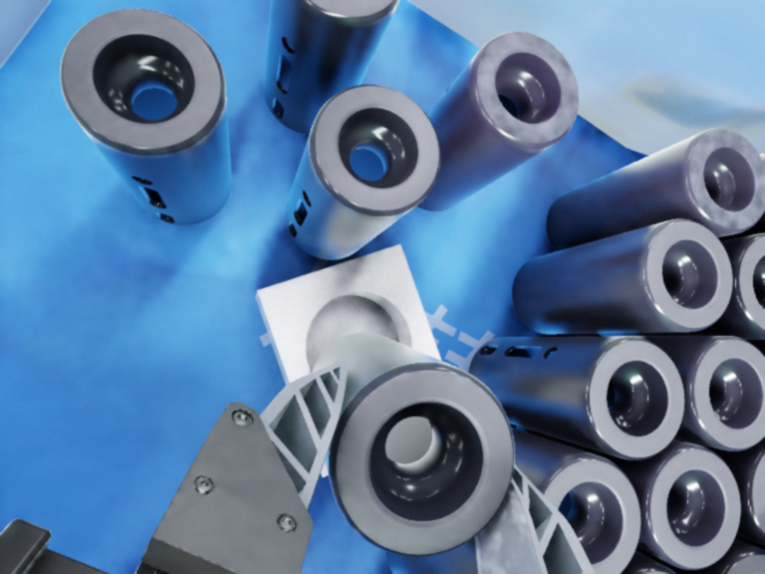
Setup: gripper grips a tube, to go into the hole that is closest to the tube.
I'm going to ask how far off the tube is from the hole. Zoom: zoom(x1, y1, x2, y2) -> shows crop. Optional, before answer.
zoom(210, 234, 550, 574)
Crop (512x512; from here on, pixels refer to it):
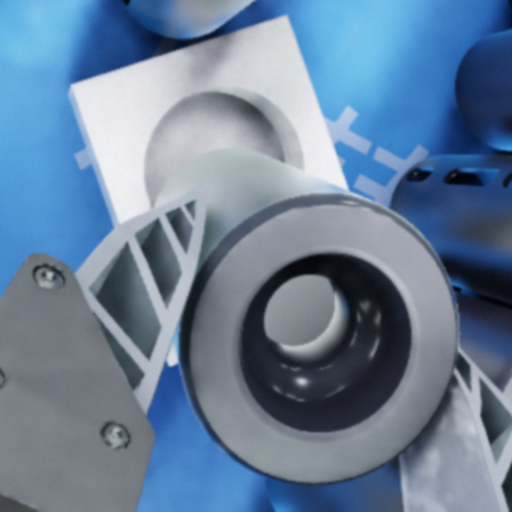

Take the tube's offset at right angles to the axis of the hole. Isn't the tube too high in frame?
No

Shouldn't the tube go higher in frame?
Yes

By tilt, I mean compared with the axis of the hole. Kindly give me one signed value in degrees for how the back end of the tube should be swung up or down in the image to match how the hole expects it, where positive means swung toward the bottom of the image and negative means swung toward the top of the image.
-5°

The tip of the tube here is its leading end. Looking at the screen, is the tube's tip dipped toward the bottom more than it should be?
No

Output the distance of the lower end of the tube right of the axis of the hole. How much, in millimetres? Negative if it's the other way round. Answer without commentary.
-0.2

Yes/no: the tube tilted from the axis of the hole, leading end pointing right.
Yes

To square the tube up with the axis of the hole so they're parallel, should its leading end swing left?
Yes

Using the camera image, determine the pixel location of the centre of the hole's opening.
x=226, y=168

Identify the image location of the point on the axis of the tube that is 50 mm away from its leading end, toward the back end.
x=260, y=263

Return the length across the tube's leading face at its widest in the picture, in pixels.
163 px

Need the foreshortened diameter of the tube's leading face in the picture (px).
156 px

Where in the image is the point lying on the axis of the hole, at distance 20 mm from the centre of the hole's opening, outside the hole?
x=241, y=169

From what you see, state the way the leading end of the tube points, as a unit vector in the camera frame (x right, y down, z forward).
[-0.19, 0.01, 0.98]

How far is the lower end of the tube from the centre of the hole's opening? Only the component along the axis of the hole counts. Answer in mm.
Hard to tell when looking along the axis: roughly 0 to 24 mm. A look from the side would settle it.

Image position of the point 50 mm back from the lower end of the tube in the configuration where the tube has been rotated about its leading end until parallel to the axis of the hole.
x=276, y=245

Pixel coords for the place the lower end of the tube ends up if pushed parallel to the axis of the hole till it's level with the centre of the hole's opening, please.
x=225, y=225
